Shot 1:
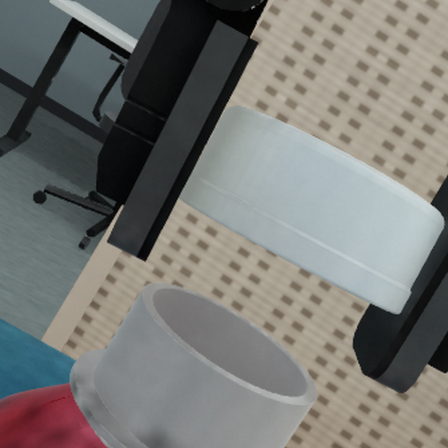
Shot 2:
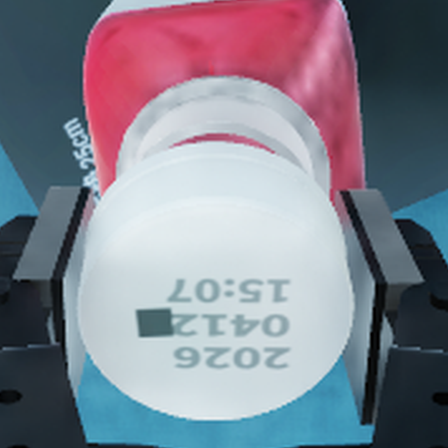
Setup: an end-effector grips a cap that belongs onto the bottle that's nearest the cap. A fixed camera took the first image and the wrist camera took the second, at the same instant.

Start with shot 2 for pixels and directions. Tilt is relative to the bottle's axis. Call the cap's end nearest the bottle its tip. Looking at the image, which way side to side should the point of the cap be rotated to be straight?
Right

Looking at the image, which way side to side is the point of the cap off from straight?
Left

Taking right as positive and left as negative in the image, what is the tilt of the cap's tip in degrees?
-4°

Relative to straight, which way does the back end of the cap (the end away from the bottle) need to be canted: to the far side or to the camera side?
Camera side

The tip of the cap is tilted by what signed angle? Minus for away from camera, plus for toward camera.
+8°
